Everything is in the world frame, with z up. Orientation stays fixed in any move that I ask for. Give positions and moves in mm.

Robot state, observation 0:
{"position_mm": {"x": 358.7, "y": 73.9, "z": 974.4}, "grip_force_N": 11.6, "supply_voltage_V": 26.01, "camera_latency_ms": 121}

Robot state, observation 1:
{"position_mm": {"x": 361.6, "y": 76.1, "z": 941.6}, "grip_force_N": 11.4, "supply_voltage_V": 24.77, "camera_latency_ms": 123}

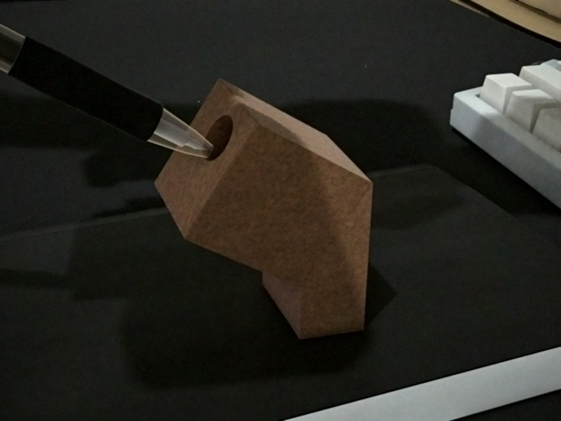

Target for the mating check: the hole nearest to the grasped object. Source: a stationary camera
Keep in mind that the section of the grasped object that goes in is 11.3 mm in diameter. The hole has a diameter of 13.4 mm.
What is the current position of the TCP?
{"x": 361.6, "y": 76.1, "z": 941.6}
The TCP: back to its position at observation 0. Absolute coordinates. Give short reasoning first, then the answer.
Now at {"x": 361.6, "y": 76.1, "z": 941.6}
Move by {"x": -2.9, "y": -2.2, "z": 32.8}
x: 361.6 - 2.9 = 358.7
y: 76.1 - 2.2 = 73.9
z: 941.6 + 32.8 = 974.4
Answer: {"x": 358.7, "y": 73.9, "z": 974.4}
